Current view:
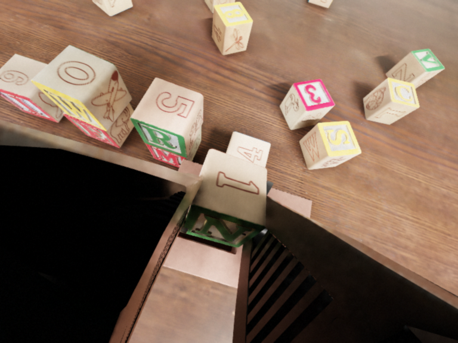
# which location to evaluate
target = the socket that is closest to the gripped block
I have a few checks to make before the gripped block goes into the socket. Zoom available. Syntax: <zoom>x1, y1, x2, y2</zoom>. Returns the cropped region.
<zoom>120, 130, 270, 280</zoom>
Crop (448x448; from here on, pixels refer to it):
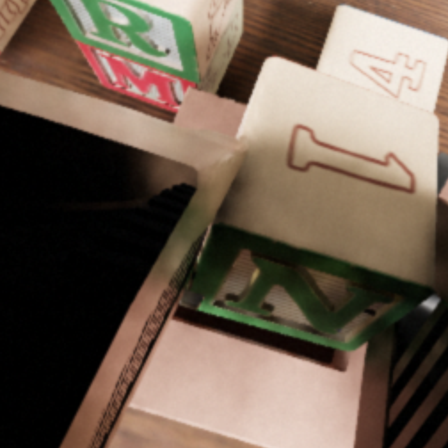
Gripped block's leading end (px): (286, 247)
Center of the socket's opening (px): (283, 248)
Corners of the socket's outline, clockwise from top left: (227, 137), (392, 190), (345, 373), (160, 315)
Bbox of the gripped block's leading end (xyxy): [179, 155, 370, 354]
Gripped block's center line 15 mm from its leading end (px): (312, 208)
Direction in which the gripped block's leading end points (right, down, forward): [-0.33, 0.57, 0.75]
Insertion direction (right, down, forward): [-0.14, 0.32, 0.94]
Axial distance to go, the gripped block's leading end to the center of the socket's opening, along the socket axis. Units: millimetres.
Unclear when looking along the axis: about 5 to 17 mm. A look from the side would settle it.
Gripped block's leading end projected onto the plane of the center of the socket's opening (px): (283, 252)
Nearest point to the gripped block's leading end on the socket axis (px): (287, 243)
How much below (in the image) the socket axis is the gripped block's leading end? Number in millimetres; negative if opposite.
+0.6
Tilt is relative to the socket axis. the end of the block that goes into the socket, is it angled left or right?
left
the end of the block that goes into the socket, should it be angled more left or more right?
right
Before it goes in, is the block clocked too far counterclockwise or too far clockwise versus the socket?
counterclockwise
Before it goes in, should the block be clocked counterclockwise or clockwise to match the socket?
clockwise
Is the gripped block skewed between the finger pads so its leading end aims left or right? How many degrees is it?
0°
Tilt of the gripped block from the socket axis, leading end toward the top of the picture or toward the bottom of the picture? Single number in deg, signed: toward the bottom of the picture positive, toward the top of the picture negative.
+17
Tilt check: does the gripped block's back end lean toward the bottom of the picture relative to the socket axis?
No
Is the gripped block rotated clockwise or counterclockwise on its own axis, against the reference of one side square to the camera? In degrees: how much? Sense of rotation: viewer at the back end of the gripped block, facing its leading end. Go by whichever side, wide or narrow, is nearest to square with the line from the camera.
Counterclockwise, 20°
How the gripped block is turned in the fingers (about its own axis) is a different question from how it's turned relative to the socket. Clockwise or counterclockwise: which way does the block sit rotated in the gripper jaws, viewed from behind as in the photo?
Counterclockwise
